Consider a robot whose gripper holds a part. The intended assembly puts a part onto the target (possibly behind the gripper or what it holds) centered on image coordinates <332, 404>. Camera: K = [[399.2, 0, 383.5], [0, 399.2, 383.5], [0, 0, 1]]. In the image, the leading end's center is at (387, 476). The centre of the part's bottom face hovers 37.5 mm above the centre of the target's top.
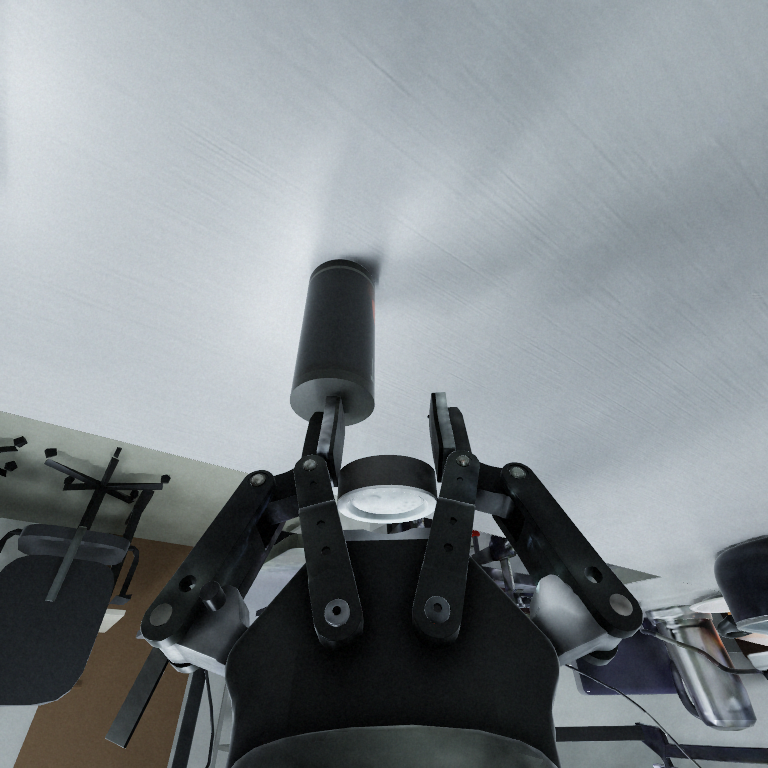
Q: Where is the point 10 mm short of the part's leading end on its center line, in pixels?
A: (387, 500)

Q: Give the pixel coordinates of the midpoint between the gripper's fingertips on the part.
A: (386, 406)

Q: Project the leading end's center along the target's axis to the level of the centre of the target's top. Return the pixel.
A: (385, 404)

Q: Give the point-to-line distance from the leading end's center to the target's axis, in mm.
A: 25 mm
